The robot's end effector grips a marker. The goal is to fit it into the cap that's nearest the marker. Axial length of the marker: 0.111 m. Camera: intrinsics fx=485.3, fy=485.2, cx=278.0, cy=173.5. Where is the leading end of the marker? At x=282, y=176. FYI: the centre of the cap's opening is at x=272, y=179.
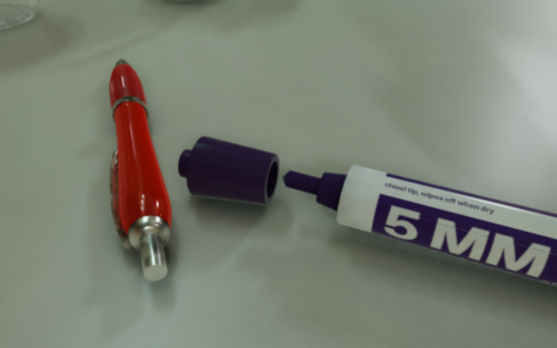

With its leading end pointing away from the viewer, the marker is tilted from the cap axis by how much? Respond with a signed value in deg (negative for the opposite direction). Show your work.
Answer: Leading end at x=282, y=176
50 mm back along its center line: x=460, y=224
If it were straight, that would be at x=461, y=210
The difference has a component of 1.7 px toward the viewer
At about 0.56 px/mm, that's 1.7 / 0.56 = 3.0 mm
Its tail end leans asin(3.0 / 50) = 3° that way, so its leading end points away from the viewer
Answer: 3
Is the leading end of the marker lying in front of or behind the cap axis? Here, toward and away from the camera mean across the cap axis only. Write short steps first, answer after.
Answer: Leading end at x=282, y=176, cap at x=272, y=179
Gap along the axis ≈ 3.6 mm
Pushed straight in, it lands at x=270, y=174
Its miss has a component of 2.9 px toward the viewer
Scale that way ≈ 0.81 px/mm
Offset = 2.9 / 0.81 = 3.6 mm
Answer: in front
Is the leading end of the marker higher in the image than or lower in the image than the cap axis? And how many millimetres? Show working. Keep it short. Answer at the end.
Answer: Leading end at x=282, y=176, cap at x=272, y=179
Gap along the axis ≈ 3.6 mm
Pushed straight in, it lands at x=270, y=174
Its miss has a component of 4.5 px toward the top of the picture
Scale that way ≈ 3.38 px/mm
Offset = 4.5 / 3.38 = 1.3 mm
Answer: 1.3 mm higher
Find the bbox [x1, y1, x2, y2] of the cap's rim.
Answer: [266, 161, 277, 198]
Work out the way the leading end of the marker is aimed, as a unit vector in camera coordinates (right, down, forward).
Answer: [-0.93, -0.25, 0.29]
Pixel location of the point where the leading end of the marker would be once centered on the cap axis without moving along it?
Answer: x=283, y=181
